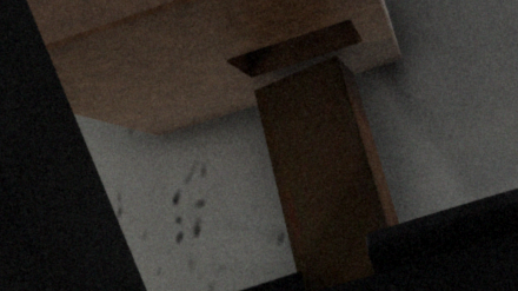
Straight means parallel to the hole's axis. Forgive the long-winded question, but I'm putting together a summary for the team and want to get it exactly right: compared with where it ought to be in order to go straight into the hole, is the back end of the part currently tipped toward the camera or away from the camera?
Toward
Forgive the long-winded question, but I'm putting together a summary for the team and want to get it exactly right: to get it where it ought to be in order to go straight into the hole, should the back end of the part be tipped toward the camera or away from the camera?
Away
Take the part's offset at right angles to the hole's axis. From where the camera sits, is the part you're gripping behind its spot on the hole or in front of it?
Behind
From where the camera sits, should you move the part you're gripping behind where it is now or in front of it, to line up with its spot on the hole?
In front
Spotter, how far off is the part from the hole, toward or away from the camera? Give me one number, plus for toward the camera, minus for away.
-14.1 mm
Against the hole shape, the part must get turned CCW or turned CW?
CW
